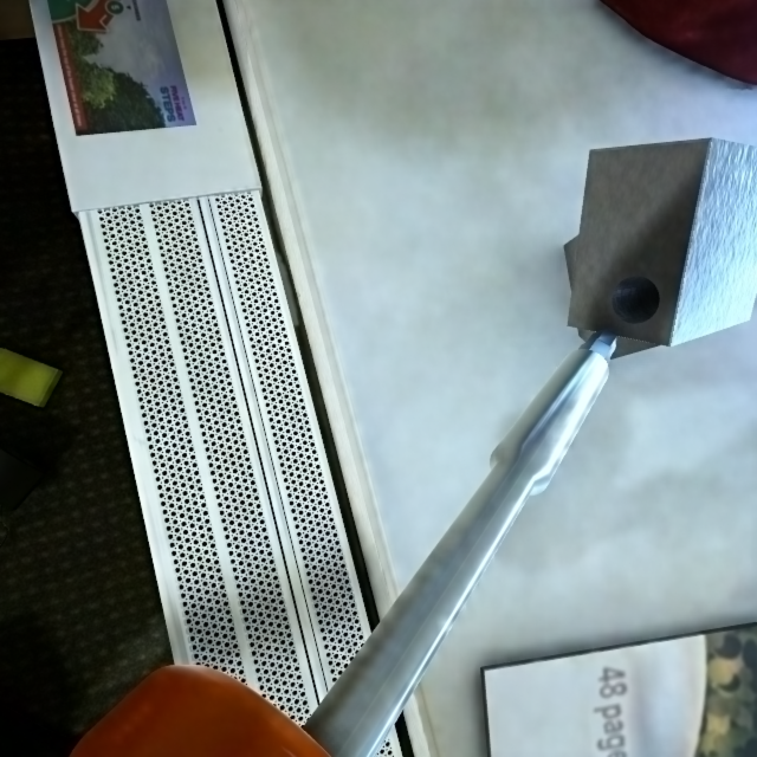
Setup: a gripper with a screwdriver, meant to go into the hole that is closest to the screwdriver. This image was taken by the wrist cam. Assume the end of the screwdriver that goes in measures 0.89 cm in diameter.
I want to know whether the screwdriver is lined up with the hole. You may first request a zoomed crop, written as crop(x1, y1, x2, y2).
crop(490, 240, 740, 490)
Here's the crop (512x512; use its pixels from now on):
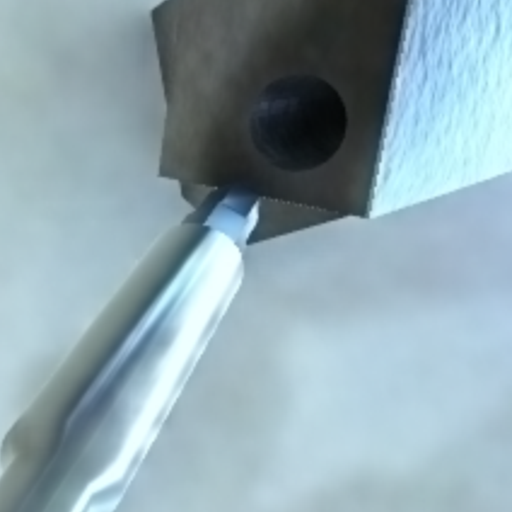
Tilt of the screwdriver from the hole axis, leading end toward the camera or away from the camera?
Away
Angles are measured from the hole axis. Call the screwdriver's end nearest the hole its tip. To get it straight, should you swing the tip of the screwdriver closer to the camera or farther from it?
closer
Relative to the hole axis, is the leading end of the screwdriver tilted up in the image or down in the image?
Up
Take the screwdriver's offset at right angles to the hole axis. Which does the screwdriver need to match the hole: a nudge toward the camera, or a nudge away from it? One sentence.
It needs a nudge toward the camera.
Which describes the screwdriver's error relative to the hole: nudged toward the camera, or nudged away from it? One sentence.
It's nudged away from the camera.
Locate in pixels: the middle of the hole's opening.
[296, 123]
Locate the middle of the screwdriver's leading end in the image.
[243, 191]
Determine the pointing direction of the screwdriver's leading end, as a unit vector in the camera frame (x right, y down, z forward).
[0.56, -0.40, 0.72]
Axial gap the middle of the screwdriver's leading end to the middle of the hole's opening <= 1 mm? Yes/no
Yes
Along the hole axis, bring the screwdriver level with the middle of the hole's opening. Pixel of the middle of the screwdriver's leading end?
[245, 190]
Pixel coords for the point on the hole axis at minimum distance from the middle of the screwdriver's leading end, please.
[294, 123]
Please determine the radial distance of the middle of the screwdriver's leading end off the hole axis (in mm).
9
